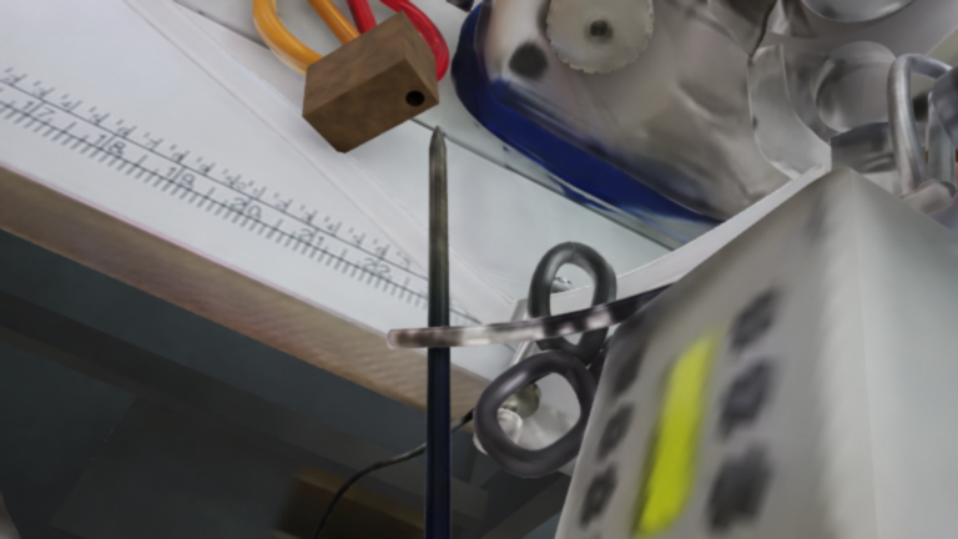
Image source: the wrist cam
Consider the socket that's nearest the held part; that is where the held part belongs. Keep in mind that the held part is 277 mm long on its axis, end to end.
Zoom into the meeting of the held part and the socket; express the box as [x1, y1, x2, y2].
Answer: [370, 70, 510, 210]
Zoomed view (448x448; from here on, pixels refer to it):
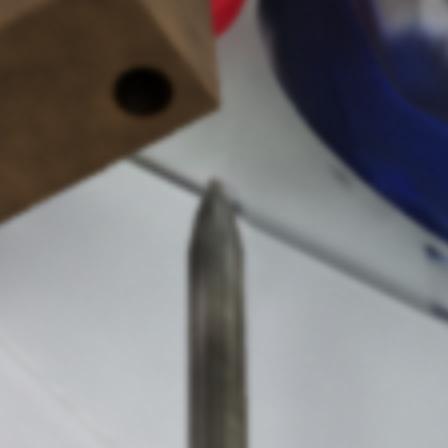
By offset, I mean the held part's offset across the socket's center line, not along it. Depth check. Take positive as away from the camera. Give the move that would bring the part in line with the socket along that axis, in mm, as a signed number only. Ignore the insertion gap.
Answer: +2.7
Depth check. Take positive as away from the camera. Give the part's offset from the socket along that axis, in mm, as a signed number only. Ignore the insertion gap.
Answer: -2.7
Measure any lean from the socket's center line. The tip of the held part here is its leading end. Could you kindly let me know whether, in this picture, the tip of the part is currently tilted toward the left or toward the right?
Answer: The tip is tilted toward the right.
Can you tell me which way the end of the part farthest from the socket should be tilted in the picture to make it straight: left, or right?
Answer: Right
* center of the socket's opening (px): (143, 92)
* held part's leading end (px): (215, 182)
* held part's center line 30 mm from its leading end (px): (212, 373)
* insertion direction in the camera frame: [-0.10, -0.78, 0.62]
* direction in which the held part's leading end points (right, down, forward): [-0.03, -0.81, 0.59]
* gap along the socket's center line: 21.3 mm
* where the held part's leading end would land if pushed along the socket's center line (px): (203, 69)
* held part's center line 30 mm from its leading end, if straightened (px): (233, 364)
